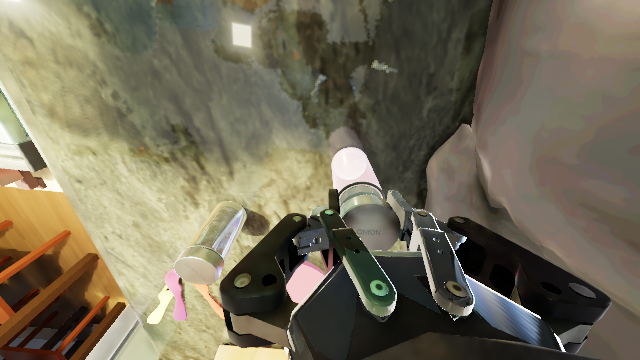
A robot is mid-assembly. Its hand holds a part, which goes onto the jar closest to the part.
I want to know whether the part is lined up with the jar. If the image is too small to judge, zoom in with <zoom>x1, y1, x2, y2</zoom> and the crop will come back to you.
<zoom>310, 140, 430, 260</zoom>
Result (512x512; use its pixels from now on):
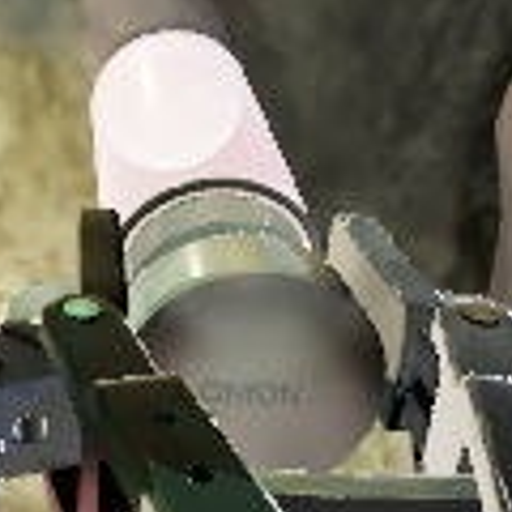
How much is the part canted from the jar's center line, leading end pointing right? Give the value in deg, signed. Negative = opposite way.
-3
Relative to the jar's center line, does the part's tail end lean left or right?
Right
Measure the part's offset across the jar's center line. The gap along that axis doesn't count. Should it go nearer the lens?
No
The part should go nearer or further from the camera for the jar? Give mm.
Further, 5 mm.
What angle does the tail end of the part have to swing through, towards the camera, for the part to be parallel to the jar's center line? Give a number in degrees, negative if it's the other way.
-9
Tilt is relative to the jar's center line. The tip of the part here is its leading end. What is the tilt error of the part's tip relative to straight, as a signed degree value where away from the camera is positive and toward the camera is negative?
+9°
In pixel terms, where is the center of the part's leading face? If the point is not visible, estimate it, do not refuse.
(234, 348)
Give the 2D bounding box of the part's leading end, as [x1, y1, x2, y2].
[107, 232, 362, 452]
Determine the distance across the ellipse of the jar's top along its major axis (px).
196
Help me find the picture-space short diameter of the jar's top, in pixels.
151
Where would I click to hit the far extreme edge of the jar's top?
(240, 372)
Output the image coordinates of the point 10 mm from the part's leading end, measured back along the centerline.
(246, 381)
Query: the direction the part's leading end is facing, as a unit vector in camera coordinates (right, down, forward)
[0.01, -0.35, 0.94]
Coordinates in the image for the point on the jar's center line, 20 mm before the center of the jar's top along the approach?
(241, 375)
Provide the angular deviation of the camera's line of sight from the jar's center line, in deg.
40
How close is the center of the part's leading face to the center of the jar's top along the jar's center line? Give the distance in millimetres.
19 mm
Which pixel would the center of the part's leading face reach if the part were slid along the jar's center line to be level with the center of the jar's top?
(216, 281)
